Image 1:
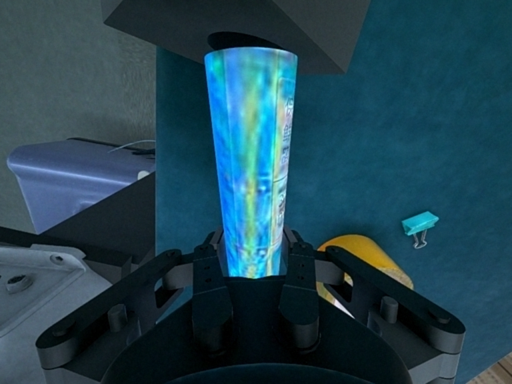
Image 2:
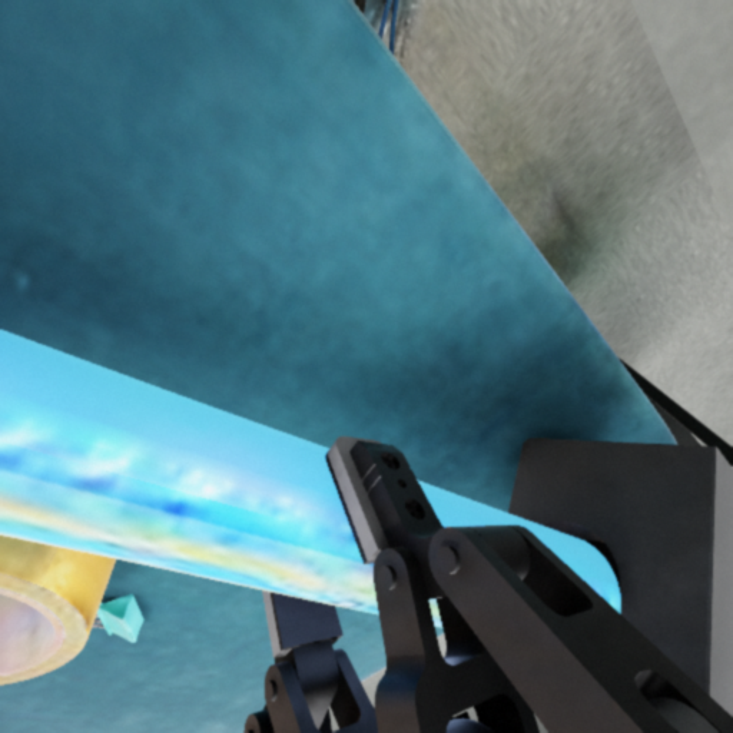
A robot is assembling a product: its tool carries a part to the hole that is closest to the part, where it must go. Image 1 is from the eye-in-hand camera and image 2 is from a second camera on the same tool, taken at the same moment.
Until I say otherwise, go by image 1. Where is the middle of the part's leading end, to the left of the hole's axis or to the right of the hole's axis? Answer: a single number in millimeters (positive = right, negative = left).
0.0

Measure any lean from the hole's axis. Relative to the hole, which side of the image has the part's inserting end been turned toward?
Left

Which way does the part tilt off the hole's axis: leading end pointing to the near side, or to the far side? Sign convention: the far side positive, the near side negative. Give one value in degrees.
-3

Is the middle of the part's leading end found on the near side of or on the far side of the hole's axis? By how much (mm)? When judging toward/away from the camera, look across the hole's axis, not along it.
9.1 mm to the near side

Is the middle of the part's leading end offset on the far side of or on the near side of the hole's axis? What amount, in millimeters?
9.1 mm to the near side
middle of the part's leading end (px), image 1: (251, 58)
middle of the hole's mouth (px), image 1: (251, 54)
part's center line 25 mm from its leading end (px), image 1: (251, 112)
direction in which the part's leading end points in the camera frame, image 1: [0.00, -0.89, -0.46]
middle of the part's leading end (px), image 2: (569, 592)
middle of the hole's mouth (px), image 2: (563, 574)
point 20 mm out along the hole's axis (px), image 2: (541, 562)
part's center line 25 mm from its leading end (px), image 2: (529, 580)
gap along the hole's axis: 4.4 mm
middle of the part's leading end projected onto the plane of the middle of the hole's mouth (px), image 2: (573, 594)
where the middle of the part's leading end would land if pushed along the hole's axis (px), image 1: (252, 48)

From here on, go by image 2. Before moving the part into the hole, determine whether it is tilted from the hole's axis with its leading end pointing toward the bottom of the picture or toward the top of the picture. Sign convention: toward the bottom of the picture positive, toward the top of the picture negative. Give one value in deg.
-6

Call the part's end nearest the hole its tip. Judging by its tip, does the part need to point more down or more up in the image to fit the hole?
down

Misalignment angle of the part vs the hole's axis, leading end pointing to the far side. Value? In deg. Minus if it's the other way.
-10

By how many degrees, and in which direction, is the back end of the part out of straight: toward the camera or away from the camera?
10°, away from the camera
